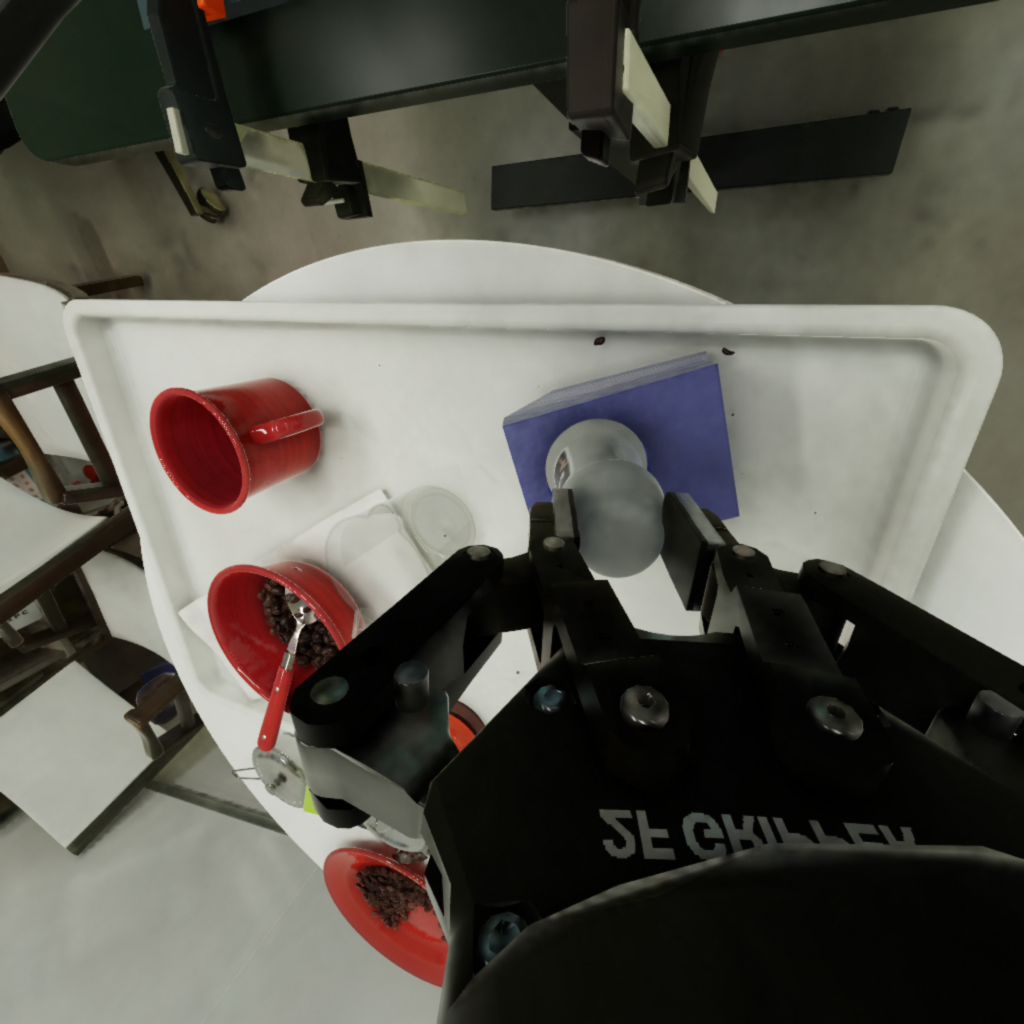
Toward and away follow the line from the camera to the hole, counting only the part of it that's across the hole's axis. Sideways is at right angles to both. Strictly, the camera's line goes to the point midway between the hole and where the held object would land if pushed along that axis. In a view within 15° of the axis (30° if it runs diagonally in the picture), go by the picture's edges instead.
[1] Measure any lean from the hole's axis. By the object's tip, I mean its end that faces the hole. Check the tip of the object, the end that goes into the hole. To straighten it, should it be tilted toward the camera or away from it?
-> Away from it
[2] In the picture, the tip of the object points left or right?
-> right
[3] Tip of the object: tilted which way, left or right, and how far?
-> 3° to the right
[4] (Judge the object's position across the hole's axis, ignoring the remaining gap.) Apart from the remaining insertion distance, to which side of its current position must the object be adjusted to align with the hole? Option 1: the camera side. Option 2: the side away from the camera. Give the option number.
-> 2
